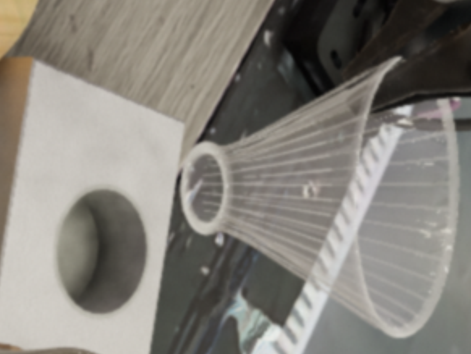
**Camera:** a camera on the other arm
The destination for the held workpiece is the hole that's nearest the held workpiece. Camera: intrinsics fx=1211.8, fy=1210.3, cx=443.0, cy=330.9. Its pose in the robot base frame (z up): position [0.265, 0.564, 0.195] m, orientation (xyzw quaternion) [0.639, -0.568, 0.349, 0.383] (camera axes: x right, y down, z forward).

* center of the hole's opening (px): (103, 251)
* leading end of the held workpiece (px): (204, 188)
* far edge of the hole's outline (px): (146, 253)
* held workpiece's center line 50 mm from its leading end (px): (329, 193)
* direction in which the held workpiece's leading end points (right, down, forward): [-0.94, -0.07, 0.33]
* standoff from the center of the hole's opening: 30 mm
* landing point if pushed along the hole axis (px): (139, 185)
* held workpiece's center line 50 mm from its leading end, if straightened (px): (319, 193)
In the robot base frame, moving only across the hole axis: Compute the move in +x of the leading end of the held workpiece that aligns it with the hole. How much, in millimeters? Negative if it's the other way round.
-27
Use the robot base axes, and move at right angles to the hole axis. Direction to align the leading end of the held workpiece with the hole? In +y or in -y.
+y
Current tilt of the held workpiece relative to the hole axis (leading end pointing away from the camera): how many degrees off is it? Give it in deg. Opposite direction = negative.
-8.2
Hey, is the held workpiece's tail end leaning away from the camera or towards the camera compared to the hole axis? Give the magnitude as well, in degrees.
away, 8.2 deg
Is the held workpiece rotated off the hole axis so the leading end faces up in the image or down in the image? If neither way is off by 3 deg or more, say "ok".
ok
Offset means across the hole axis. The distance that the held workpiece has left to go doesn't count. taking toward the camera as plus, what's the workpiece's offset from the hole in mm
-17 mm
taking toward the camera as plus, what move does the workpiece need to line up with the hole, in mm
+17 mm
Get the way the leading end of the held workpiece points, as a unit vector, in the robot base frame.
[-0.03, 0.14, -0.99]
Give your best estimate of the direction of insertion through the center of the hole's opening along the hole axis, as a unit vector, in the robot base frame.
[0.00, 0.00, -1.00]
